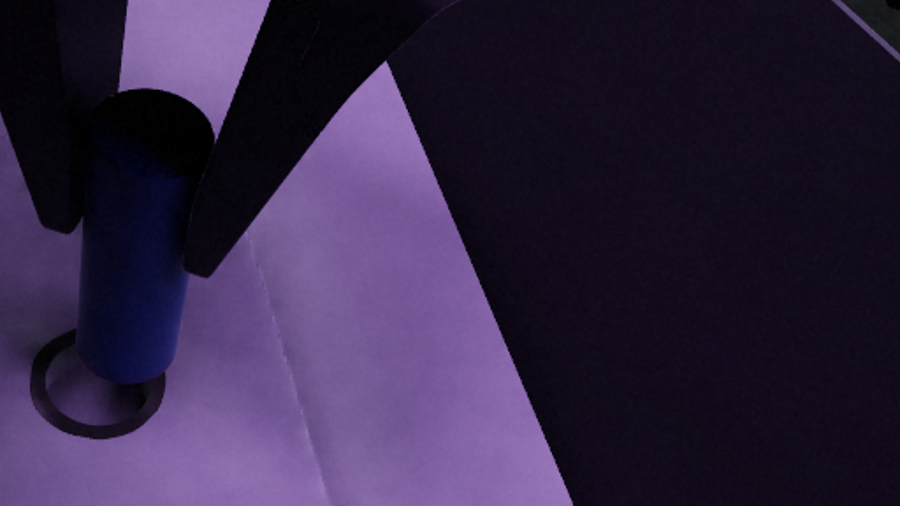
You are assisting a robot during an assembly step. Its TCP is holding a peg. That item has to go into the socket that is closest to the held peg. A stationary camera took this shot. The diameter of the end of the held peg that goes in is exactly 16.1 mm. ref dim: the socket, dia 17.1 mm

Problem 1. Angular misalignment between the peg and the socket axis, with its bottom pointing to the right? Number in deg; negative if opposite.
1
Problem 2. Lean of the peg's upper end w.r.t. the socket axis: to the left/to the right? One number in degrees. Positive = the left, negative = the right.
1
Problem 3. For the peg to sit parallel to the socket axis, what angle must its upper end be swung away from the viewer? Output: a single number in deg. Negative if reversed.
0
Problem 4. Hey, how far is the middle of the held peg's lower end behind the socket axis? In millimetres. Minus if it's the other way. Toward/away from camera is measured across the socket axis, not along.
3
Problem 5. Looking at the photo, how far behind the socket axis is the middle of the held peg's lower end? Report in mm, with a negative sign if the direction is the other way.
3
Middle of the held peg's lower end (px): x=126, y=343
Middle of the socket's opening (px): x=98, y=380
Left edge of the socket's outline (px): x=45, y=373
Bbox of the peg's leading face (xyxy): [76, 304, 176, 385]
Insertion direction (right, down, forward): [-0.24, 0.57, 0.79]
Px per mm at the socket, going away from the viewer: 5.2
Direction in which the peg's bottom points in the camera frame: [-0.22, 0.58, 0.79]
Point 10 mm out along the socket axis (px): x=103, y=347
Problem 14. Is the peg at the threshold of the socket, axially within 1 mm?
No
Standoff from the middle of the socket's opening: 8 mm
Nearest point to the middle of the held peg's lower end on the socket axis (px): x=101, y=355
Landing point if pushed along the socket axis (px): x=122, y=368
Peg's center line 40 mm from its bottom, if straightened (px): x=152, y=181
